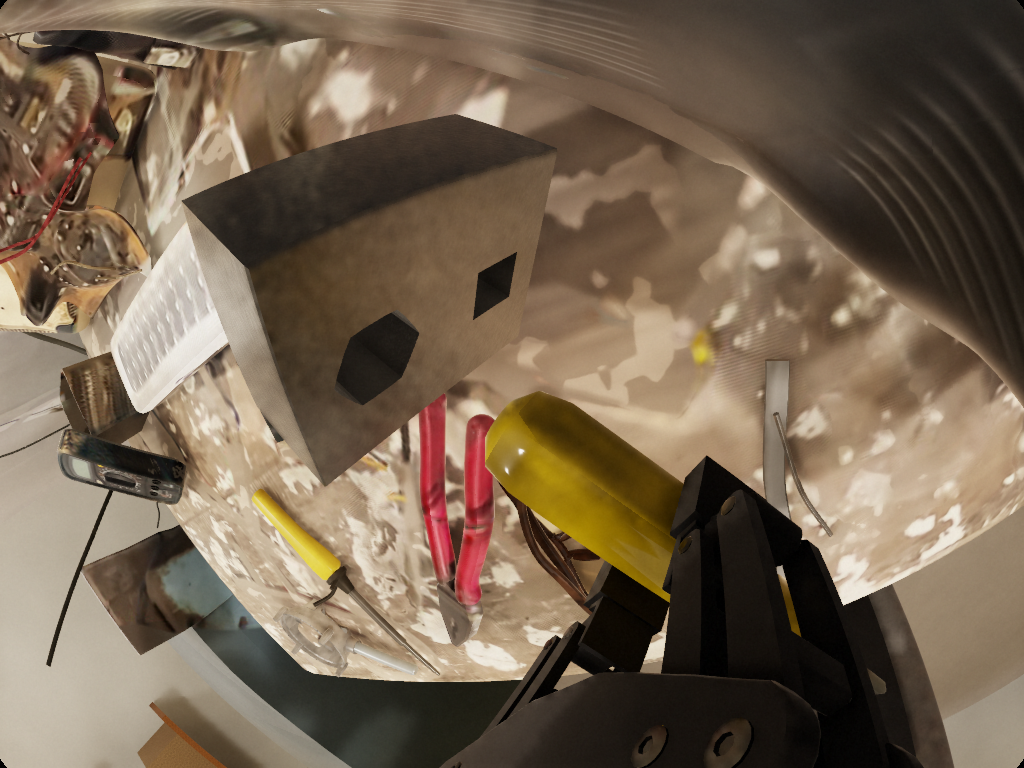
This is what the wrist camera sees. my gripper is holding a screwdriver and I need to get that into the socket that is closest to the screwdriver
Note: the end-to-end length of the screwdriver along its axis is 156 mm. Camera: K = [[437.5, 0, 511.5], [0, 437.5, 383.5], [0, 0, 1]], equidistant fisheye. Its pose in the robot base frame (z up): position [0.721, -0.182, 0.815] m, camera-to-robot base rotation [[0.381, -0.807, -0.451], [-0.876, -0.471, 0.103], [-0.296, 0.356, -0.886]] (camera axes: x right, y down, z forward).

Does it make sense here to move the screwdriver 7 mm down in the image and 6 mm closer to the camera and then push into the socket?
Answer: Not yet. Tilt the screwdriver's tail end 8° closer to the camera, pivoting on its leading end. Then make that move, and slide it straight in.
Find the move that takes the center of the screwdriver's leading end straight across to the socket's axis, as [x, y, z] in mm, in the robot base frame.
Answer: [-1.9, 2.3, 8.6]
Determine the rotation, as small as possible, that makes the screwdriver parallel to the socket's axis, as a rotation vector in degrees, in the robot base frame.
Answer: [-7, 1, 4]
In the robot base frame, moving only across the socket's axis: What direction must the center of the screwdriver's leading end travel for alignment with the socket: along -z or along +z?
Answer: +z
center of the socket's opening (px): (378, 359)
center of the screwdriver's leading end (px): (500, 419)
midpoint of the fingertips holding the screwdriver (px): (681, 531)
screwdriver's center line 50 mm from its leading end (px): (672, 543)
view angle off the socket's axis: 55°
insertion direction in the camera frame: [-0.77, -0.55, 0.32]
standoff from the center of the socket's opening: 33 mm
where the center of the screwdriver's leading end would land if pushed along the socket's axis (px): (405, 347)
